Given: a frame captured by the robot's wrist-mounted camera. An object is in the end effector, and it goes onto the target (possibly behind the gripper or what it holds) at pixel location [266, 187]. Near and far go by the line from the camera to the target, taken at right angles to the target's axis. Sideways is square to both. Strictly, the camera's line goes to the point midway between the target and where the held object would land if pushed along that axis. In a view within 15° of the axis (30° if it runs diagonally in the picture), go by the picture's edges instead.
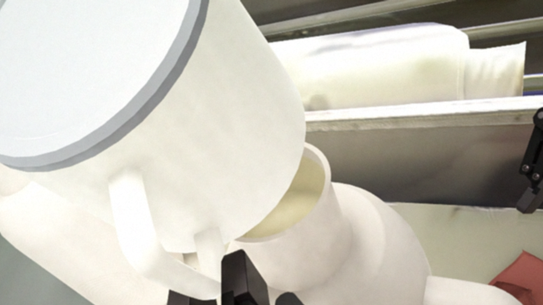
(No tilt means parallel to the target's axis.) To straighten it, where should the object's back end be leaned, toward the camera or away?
It should be leaned away from the camera.

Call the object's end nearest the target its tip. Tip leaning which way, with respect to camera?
Away from the camera.

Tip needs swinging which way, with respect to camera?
Toward the camera.

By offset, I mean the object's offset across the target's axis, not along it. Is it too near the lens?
Yes

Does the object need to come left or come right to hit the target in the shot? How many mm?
Right, 15.6 mm

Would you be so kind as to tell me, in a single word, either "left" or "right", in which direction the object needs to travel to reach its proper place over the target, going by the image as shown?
right
